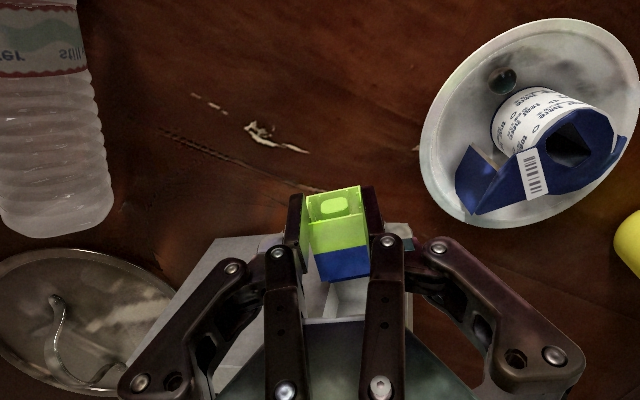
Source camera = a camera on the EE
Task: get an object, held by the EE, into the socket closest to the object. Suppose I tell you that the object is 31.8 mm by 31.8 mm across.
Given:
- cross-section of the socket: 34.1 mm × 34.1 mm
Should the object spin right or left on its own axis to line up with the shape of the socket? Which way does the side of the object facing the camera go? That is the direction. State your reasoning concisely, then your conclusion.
Across its leading end, its midline runs from [327, 269] to [370, 261]
Matched to the socket, that would run from [327, 266] to [371, 264]
So it's rolled about 12° right
Answer: Left

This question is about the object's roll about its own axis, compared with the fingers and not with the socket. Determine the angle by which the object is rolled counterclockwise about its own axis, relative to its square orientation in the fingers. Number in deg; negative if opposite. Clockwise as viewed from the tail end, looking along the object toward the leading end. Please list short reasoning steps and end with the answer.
Across its leading end, its midline runs from [327, 269] to [370, 261]
Square in the fingers, that would run from [327, 268] to [371, 261]
So it's rolled about 2° counterclockwise
Answer: +2

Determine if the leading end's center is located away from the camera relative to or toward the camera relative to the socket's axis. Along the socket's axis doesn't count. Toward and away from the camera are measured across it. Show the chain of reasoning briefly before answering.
Leading end at [348, 265], socket at [355, 298]
Gap along the axis ≈ 8.6 mm
Pushed straight in, it lands at [351, 276]
Its miss has a component of 23.0 px away from the camera
Scale that way ≈ 1.2 px/mm
Offset = 23.0 / 1.2 = 19.2 mm
Answer: Away

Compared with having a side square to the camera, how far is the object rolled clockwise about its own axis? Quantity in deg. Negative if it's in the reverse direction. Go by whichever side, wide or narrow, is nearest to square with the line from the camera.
+5

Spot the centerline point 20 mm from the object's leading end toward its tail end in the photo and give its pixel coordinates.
[342, 238]

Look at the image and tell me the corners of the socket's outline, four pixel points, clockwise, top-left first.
[331, 278], [387, 276], [384, 323], [320, 323]

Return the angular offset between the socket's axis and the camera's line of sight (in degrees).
46

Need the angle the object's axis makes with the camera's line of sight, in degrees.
51

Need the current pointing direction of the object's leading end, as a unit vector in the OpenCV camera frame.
[0.23, 0.86, 0.46]

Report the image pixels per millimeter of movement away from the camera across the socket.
1.3

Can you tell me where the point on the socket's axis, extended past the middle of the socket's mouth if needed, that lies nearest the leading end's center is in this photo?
[352, 287]

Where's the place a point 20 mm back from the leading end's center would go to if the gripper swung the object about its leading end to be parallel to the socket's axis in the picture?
[341, 238]
